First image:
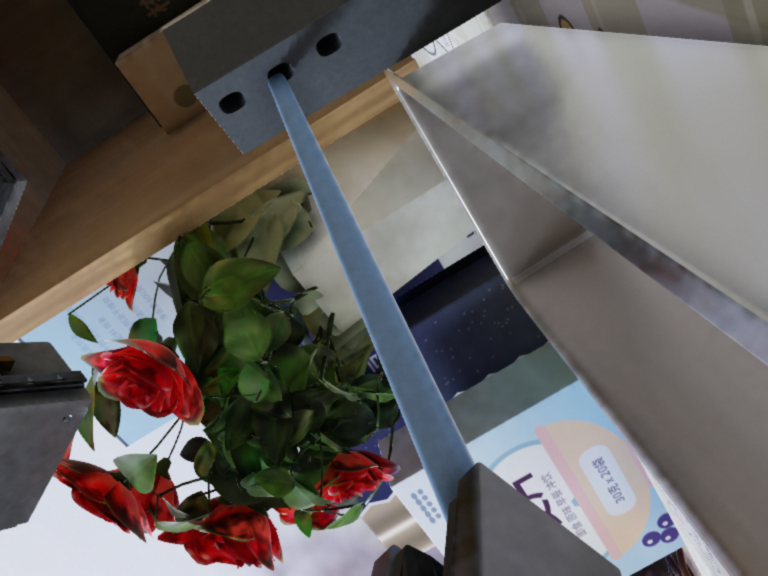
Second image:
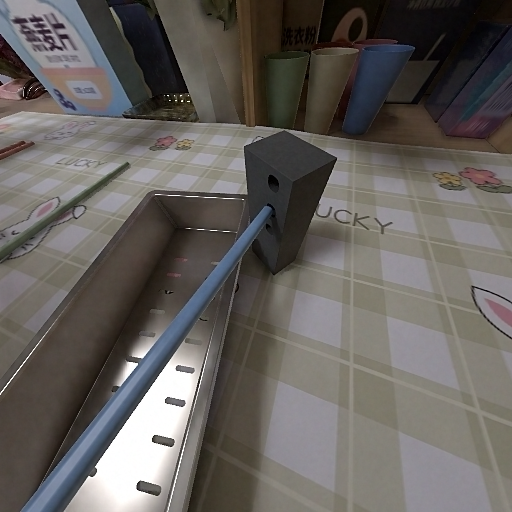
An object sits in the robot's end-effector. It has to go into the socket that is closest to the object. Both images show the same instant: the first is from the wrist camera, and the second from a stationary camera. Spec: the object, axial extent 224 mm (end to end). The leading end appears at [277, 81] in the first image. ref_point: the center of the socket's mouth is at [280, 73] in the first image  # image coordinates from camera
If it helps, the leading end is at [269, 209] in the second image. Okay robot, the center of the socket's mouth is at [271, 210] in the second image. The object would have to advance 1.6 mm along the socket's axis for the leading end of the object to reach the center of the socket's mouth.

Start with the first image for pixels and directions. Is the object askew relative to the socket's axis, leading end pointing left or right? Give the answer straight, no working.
right
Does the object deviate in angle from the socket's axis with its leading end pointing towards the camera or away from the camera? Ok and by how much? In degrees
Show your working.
If it were straight, the object would be seen about 49° from end-on
It's seen about 26° from end-on
Its back end leans 49 - 26 = 23° towards the camera, so its leading end points away from the camera
Final answer: 23° away
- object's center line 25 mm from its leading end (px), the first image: [296, 123]
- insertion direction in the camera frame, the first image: [-0.44, -0.79, 0.42]
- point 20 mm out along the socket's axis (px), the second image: [238, 229]
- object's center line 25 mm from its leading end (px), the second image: [242, 245]
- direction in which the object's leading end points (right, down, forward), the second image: [0.50, -0.75, 0.44]
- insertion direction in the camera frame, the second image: [0.80, -0.53, 0.28]
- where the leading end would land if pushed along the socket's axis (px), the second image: [271, 208]
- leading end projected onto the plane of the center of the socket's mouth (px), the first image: [274, 77]
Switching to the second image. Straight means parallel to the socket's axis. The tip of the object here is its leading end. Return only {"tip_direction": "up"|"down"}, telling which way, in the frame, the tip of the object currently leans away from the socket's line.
{"tip_direction": "up"}
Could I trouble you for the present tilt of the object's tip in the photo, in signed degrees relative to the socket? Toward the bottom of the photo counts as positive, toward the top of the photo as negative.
-17°
